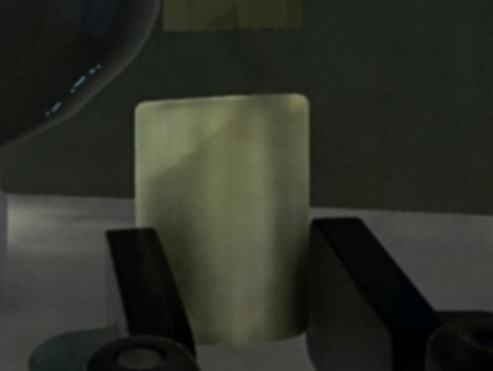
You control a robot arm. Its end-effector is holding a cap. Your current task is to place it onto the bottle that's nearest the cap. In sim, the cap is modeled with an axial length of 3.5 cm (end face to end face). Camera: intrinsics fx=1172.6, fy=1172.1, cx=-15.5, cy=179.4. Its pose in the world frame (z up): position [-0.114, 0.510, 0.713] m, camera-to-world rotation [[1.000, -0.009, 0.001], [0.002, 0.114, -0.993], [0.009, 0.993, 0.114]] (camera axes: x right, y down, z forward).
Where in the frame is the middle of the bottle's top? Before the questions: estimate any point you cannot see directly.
[231, 29]
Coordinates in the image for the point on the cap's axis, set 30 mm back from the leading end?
[227, 301]
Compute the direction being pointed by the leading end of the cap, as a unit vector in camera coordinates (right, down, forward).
[-0.05, -1.00, -0.04]
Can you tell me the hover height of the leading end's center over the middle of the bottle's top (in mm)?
10.0 mm
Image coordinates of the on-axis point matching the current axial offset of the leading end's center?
[230, 94]
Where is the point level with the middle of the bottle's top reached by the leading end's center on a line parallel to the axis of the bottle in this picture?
[221, 28]
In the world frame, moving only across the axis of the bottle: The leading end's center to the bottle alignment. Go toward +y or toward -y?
-y
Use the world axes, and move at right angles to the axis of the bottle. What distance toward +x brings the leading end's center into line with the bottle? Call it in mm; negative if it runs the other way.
4.0
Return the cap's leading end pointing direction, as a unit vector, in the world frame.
[-0.04, -0.07, -1.00]
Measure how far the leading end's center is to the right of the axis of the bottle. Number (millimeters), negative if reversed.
-1.6
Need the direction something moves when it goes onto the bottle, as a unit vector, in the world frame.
[0.00, 0.00, -1.00]
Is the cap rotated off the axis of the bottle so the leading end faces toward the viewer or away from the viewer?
Away
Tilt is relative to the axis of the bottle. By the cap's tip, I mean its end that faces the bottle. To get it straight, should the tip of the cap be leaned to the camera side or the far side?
Lean it 4° to the camera side.
